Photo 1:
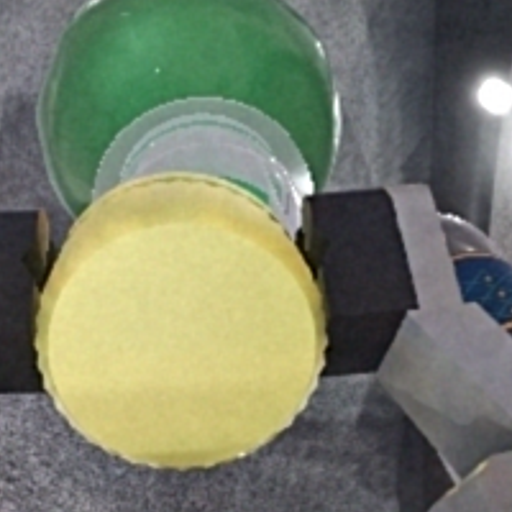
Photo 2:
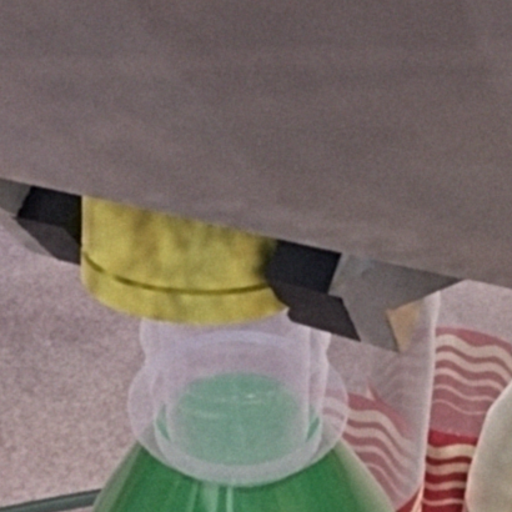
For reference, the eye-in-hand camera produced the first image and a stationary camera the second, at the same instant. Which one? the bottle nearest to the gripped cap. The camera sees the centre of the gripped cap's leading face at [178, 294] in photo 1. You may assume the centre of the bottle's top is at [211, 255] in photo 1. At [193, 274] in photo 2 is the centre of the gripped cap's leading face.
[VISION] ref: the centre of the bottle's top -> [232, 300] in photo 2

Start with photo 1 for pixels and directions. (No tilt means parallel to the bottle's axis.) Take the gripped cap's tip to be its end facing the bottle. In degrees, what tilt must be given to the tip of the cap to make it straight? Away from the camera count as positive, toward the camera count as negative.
-10°
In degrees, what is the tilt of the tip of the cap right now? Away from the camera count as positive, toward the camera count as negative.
+10°
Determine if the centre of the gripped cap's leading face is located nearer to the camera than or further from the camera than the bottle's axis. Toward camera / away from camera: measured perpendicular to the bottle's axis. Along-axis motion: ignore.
further
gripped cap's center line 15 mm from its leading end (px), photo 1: [181, 337]
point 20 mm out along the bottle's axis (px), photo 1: [224, 334]
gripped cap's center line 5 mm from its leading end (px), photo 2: [194, 240]
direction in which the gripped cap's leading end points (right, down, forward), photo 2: [-0.02, 0.95, 0.32]
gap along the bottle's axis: 4.7 mm
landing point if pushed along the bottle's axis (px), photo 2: [194, 302]
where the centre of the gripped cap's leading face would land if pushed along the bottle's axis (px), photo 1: [177, 277]
